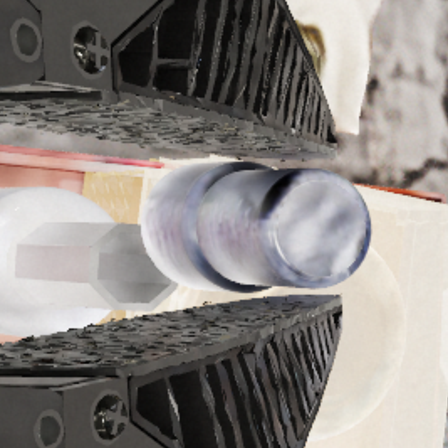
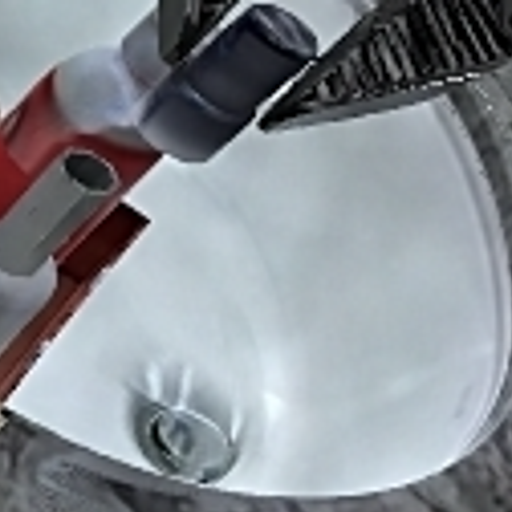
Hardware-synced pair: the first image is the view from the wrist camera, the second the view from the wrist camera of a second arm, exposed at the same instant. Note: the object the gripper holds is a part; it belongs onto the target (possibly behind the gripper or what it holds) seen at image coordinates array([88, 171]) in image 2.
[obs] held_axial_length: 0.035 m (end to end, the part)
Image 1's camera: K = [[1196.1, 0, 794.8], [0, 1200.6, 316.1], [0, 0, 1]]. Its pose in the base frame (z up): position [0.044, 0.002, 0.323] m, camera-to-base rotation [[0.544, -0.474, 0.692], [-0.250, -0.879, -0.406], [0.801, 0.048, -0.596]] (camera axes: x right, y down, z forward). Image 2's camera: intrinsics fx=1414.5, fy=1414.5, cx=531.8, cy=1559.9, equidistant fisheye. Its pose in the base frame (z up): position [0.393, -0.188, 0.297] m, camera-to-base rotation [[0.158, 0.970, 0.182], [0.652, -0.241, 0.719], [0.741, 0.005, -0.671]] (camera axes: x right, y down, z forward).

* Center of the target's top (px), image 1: [135, 267]
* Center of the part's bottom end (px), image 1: [207, 226]
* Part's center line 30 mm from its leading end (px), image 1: [304, 228]
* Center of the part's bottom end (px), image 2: [173, 131]
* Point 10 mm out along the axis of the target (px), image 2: [116, 143]
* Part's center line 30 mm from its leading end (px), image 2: [269, 43]
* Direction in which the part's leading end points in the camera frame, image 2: [-0.74, 0.02, 0.67]
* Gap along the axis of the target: 21.7 mm
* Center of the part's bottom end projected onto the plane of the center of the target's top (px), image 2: [112, 191]
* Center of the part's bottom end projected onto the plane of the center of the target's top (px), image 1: [144, 226]
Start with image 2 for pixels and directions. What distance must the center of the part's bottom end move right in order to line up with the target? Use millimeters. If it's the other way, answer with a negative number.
-7.3
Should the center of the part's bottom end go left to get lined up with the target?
Yes
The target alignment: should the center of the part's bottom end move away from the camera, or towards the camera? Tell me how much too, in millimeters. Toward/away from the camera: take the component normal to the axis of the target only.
Away, 1.3 mm
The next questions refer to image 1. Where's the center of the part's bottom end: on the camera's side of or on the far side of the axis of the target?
Far side
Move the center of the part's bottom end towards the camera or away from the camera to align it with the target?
Towards
